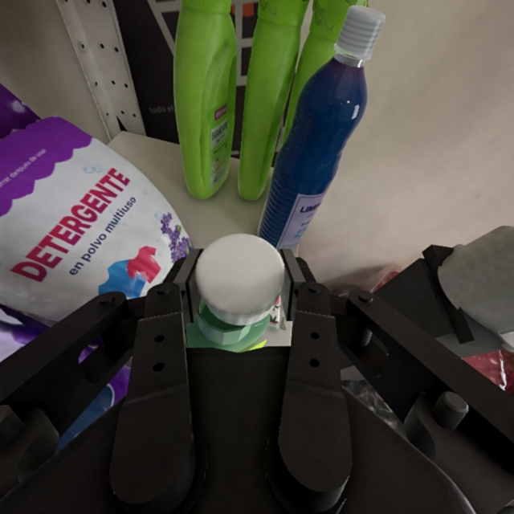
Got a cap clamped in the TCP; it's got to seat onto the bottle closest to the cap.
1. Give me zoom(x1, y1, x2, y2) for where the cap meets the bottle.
zoom(170, 220, 310, 360)
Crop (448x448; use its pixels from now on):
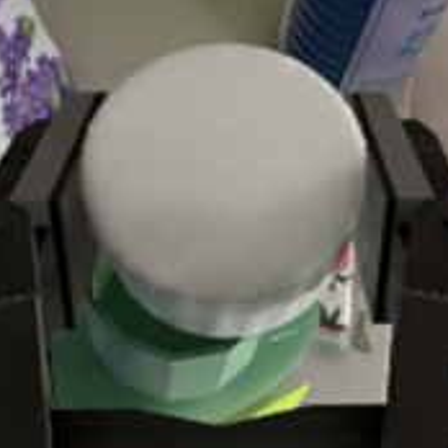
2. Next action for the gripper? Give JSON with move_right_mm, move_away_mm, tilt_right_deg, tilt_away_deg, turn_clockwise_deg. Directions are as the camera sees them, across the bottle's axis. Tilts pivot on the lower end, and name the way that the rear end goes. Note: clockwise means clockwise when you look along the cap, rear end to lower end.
{"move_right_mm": -7.0, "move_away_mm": -5.6, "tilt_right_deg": 4, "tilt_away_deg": 11, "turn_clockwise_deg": 0}
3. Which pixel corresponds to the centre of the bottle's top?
(183, 259)
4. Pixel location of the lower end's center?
(228, 223)
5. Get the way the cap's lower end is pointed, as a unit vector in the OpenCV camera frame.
[-0.06, 0.40, 0.92]
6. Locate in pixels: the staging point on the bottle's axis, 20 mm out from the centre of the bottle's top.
(189, 210)
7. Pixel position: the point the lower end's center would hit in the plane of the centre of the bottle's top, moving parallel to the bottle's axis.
(225, 237)
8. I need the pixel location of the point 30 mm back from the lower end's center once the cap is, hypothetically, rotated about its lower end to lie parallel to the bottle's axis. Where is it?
(247, 137)
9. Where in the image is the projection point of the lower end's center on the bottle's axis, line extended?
(185, 245)
